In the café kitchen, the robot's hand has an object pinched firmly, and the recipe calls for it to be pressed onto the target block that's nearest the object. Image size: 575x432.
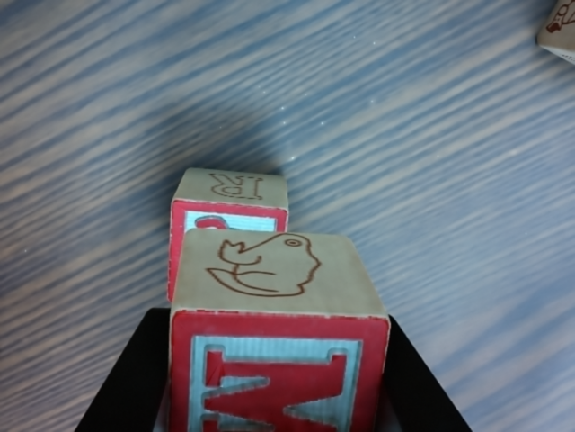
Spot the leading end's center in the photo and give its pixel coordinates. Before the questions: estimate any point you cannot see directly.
[263, 305]

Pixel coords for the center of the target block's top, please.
[226, 257]

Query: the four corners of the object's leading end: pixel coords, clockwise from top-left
[184, 225], [352, 234], [333, 376], [178, 372]

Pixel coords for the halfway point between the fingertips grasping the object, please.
[256, 328]

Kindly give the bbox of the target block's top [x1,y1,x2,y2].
[166, 197, 290, 313]

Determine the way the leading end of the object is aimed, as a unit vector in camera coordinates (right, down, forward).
[-0.09, -0.34, 0.93]

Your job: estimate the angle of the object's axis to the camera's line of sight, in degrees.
28.4°

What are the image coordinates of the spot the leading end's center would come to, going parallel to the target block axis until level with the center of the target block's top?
[264, 219]

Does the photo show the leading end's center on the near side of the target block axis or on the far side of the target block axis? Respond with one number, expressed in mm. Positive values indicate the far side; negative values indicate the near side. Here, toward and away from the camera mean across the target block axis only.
-12

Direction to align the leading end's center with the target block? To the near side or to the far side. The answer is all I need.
Far side

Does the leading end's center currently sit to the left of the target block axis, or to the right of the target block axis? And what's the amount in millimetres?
Right, 9 mm

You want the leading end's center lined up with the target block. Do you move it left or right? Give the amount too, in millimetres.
Left, 9 mm

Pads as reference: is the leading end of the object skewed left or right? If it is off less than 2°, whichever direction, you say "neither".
neither

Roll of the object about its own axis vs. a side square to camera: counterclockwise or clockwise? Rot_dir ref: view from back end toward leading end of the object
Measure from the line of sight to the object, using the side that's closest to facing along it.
Clockwise

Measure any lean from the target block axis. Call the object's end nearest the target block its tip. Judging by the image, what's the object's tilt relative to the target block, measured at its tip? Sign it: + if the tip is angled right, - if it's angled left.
-3.7°

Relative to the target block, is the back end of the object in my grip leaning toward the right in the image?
Yes

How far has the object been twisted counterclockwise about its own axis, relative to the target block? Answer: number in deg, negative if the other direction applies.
0.7
